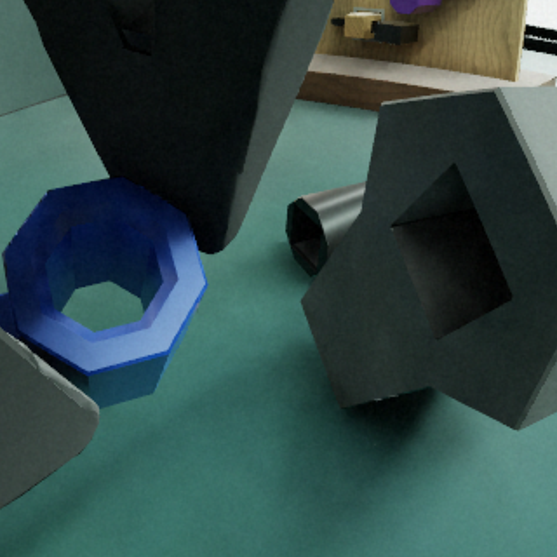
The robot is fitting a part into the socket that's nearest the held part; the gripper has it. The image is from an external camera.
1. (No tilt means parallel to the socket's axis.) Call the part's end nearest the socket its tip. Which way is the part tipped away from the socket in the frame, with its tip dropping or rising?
dropping

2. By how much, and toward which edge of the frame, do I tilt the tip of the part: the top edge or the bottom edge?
2° toward the top edge

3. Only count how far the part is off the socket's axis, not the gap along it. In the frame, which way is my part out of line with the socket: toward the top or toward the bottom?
top

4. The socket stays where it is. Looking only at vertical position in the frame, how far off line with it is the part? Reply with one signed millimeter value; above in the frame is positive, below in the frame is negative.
+4.7 mm

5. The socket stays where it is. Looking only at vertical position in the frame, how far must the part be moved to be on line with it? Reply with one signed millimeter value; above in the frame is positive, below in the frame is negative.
-4.7 mm

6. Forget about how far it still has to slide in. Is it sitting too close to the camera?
Yes

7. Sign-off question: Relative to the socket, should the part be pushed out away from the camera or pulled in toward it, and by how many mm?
Out away from the camera, 2.6 mm

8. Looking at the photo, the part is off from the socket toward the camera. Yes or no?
Yes

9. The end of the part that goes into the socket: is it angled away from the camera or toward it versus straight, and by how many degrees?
Away from the camera, 2°

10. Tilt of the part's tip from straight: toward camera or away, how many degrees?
Away, 2°
